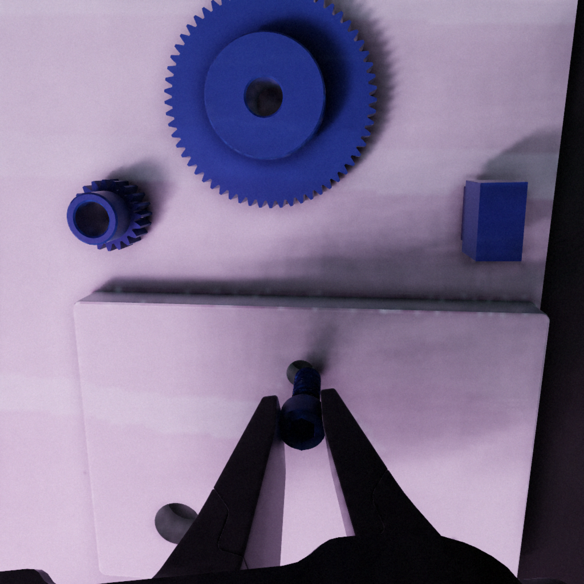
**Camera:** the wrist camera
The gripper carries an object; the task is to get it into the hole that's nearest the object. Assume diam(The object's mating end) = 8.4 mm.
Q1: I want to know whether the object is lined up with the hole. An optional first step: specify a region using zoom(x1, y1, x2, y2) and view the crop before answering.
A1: zoom(240, 330, 350, 440)
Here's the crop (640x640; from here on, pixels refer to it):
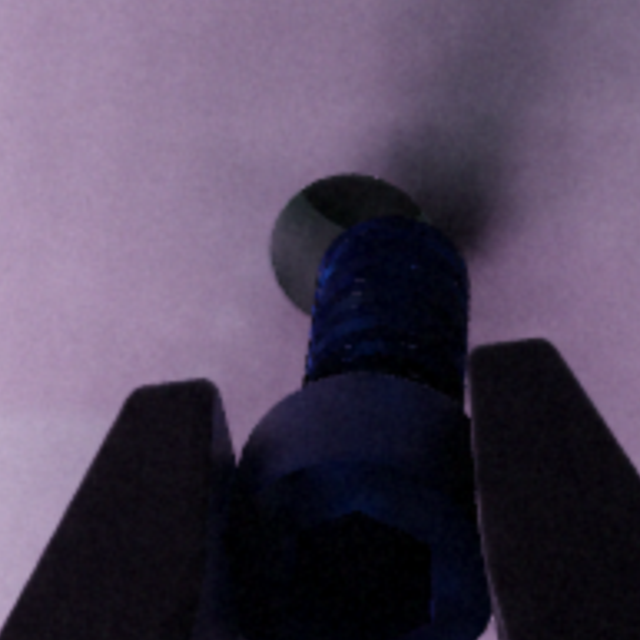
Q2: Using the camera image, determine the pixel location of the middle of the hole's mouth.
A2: (353, 252)
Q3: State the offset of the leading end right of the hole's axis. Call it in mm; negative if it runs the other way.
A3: 2
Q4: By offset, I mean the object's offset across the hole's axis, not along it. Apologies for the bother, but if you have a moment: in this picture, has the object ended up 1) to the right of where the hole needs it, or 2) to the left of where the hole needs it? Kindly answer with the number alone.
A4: 1
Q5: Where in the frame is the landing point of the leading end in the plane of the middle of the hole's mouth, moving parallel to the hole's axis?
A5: (396, 257)
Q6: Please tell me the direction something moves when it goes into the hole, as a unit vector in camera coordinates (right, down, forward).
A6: [0.09, -0.24, 0.97]
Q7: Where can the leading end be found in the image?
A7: (393, 278)
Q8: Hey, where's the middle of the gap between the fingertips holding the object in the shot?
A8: (332, 435)
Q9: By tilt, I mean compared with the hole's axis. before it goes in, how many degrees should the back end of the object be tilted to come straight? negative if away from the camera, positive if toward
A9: +5°
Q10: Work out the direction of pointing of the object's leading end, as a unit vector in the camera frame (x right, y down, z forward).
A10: [0.08, -0.32, 0.94]
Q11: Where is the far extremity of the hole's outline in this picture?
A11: (341, 327)
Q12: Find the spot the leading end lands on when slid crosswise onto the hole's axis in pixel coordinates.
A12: (349, 273)
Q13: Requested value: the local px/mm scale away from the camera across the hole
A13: 16.8
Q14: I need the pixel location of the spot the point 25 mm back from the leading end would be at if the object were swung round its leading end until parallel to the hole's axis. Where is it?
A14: (363, 492)
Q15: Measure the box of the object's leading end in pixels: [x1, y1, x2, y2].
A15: [317, 209, 470, 346]
